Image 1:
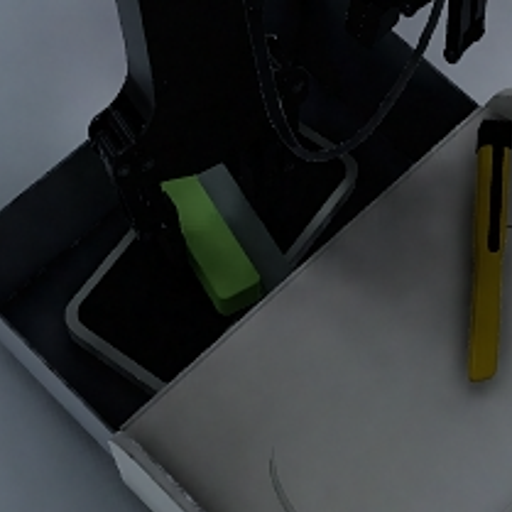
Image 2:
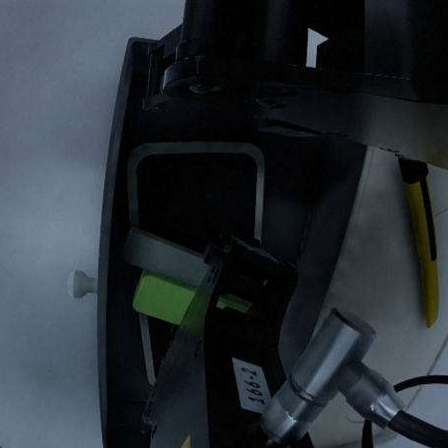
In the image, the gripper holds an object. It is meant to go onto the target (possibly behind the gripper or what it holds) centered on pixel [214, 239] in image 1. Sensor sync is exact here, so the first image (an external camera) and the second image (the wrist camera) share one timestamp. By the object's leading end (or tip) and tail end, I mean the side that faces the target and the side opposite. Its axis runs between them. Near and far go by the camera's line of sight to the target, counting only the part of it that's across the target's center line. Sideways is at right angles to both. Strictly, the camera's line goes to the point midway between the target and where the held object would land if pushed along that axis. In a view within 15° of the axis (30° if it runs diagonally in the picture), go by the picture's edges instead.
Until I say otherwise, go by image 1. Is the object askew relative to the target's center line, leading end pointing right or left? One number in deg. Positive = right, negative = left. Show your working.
Leading end at (215, 233)
10 mm back along its center line: (214, 220)
If it were straight, that would be at (215, 221)
The difference has a component of 1.2 px left
At about 2.08 px/mm, that's 1.2 / 2.08 = 0.6 mm
Its tail end leans asin(0.6 / 10) = 3° that way, so its leading end points right
Answer: 3
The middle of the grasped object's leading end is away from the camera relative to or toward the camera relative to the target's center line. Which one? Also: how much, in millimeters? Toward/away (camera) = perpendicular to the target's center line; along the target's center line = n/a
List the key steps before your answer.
Image 1: leading end at (215, 233), target at (214, 239)
Image 2: leading end at (203, 289), target at (199, 283)
Let g be the gap along the axis, d the offset away from image 1's camera, and s the offset to the right in image 1
s ≈ 0.2 mm
In image 1 it looks 3.1 mm out along the axis: 0.52 g + 0.85 d = 3.1
In image 2 it looks 4.2 mm out along the axis: 0.47 g - 0.87 d - 0.18 s = 4.2
Solving: g = 7.4 mm, d = -0.9 mm
Answer: Toward, 0.9 mm
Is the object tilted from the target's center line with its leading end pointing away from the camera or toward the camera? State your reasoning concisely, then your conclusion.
If it were straight, the object would be seen about 32° from end-on
It's seen about 36° from end-on
Its tail end leans 36 - 32 = 4° away from the camera, so its leading end points toward the camera
Answer: Toward
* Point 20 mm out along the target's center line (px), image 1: (215, 216)
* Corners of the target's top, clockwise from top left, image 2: (125, 144), (266, 143), (250, 376), (149, 392)
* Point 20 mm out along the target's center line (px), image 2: (207, 298)
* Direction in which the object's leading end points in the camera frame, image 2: [-0.15, -0.40, 0.90]
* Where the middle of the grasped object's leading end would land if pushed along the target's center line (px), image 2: (201, 284)
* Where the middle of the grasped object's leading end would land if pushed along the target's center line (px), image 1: (215, 241)
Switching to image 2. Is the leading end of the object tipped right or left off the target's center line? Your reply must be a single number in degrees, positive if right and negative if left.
4
